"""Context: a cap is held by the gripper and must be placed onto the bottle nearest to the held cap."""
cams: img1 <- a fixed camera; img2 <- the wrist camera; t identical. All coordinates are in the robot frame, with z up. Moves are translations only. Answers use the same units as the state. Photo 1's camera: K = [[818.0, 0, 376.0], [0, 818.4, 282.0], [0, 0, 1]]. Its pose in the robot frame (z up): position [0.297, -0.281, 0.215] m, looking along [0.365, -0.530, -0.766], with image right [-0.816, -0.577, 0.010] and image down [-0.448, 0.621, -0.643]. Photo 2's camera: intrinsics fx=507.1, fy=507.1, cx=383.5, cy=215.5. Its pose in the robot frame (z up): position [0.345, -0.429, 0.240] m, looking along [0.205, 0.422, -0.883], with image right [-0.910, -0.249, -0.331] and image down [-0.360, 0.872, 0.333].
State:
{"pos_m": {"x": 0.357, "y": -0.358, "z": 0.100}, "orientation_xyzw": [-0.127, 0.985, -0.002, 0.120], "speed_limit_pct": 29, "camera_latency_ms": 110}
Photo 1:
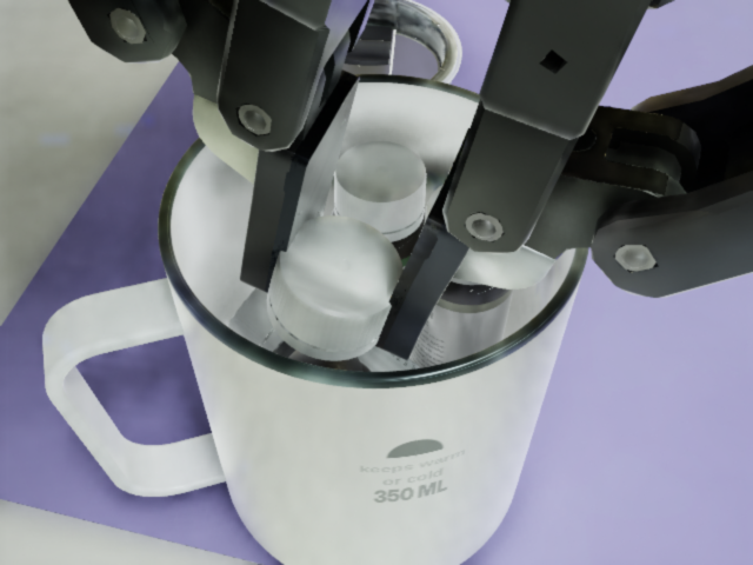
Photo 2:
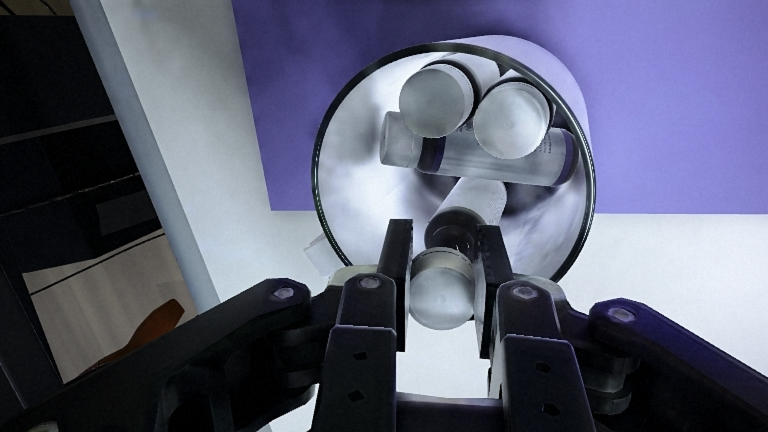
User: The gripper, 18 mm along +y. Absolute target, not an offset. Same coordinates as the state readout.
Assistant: {"x": 0.357, "y": -0.340, "z": 0.100}
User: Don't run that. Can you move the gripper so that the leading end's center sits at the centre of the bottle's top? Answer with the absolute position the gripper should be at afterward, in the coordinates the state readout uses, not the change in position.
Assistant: {"x": 0.359, "y": -0.357, "z": 0.079}
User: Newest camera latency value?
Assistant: 110 ms
